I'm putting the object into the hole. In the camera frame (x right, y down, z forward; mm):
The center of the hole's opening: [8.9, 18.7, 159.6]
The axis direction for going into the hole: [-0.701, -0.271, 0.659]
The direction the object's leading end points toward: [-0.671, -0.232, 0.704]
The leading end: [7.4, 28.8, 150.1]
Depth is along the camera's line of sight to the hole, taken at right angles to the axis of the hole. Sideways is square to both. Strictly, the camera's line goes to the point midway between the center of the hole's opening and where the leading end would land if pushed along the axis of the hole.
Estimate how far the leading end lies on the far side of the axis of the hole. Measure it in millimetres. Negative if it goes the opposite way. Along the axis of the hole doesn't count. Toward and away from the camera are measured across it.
-4.1
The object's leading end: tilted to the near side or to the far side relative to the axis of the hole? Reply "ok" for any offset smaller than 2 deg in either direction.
far side
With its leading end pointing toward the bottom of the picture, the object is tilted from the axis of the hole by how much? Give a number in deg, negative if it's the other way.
1
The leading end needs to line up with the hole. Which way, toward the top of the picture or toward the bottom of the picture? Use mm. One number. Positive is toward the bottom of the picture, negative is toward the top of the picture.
-10.8
